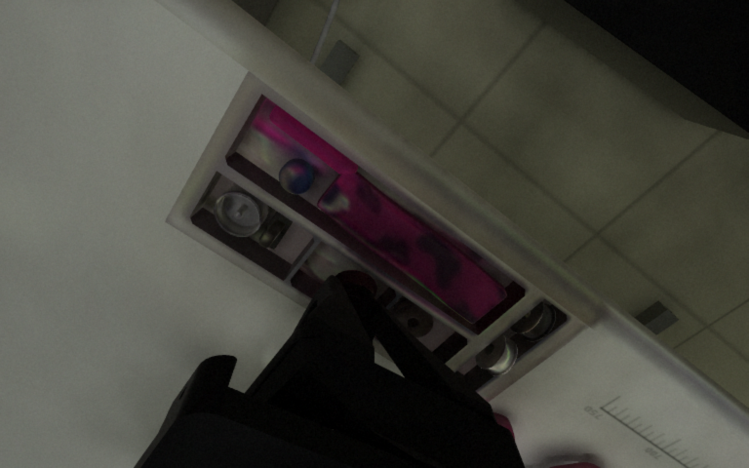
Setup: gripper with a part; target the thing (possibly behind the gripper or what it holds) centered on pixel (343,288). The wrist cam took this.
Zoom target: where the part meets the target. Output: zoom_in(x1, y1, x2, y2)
zoom_in(240, 160, 500, 420)
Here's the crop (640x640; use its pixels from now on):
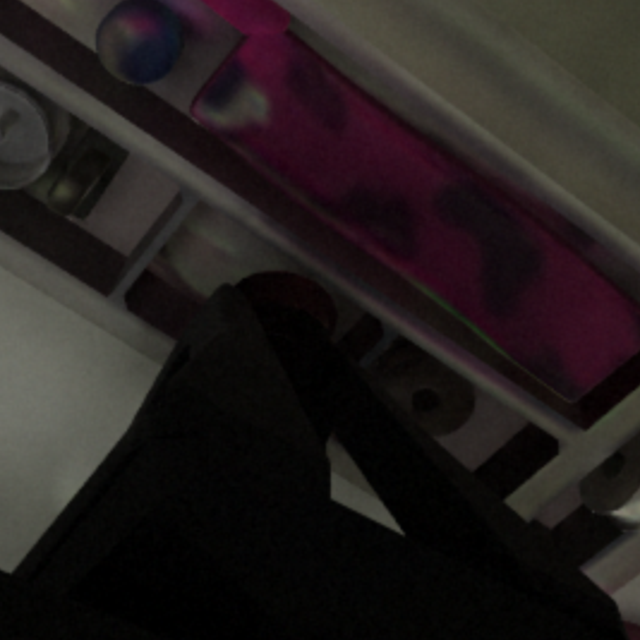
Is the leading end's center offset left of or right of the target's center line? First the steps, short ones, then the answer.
Leading end at (281, 311), target at (253, 315)
Gap along the axis ≈ 5.3 mm
Pushed straight in, it lands at (284, 295)
Its miss has a component of 25.9 px right
Scale that way ≈ 5.29 px/mm
Offset = 25.9 / 5.29 = 4.9 mm
So: Right
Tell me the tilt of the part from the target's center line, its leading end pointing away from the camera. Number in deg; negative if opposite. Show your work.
If it were straight, the part would be seen about 35° from end-on
It's seen about 46° from end-on
Its tail end leans 46 - 35 = 11° away from the camera, so its leading end points towards the camera
So: -11
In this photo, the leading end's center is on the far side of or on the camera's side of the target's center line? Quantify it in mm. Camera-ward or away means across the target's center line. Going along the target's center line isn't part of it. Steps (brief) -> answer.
Leading end at (281, 311), target at (253, 315)
Gap along the axis ≈ 5.3 mm
Pushed straight in, it lands at (284, 295)
Its miss has a component of 25.9 px towards the camera
Scale that way ≈ 4.38 px/mm
Offset = 25.9 / 4.38 = 5.9 mm
So: 5.9 mm to the camera's side
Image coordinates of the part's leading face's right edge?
(336, 322)
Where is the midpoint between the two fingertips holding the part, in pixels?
(262, 338)
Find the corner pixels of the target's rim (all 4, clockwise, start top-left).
(199, 198), (392, 328), (301, 420), (116, 303)
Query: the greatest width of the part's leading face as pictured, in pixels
112
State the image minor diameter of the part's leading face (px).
79
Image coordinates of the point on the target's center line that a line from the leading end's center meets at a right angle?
(250, 332)
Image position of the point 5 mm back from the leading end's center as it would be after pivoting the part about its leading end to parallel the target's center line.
(278, 327)
